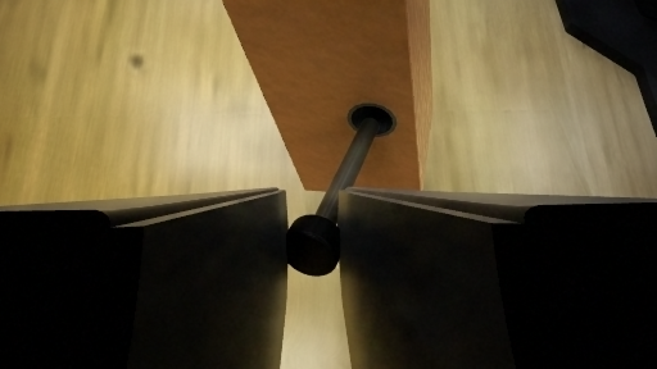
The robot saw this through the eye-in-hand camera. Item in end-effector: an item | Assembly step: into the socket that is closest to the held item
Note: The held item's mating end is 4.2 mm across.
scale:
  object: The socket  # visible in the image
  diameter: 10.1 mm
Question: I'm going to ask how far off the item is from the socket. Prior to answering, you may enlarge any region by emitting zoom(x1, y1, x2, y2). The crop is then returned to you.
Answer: zoom(260, 60, 450, 250)
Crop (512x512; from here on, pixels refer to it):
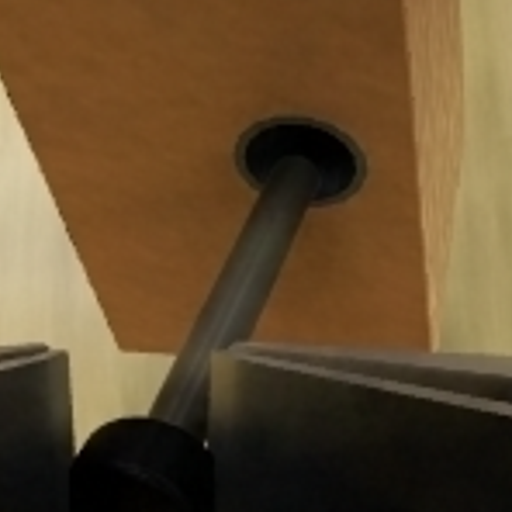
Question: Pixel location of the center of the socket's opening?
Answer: [299, 163]
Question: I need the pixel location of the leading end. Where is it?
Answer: [298, 171]
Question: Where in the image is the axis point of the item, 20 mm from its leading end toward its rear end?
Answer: [241, 290]
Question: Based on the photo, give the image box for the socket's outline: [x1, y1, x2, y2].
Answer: [245, 124, 355, 200]
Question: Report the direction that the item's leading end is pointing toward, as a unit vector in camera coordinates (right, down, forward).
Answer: [0.29, -0.56, 0.77]
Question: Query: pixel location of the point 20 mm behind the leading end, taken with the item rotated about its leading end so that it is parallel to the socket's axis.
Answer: [257, 356]
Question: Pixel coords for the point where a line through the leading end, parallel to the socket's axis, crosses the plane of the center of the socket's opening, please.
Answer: [300, 161]
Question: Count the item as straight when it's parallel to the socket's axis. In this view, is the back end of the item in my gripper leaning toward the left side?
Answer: Yes
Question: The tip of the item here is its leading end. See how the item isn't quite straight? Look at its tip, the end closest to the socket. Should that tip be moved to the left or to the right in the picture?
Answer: Left
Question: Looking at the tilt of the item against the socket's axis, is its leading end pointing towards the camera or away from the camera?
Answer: Away
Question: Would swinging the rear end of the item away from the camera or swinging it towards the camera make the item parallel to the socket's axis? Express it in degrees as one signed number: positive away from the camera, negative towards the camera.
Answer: 20
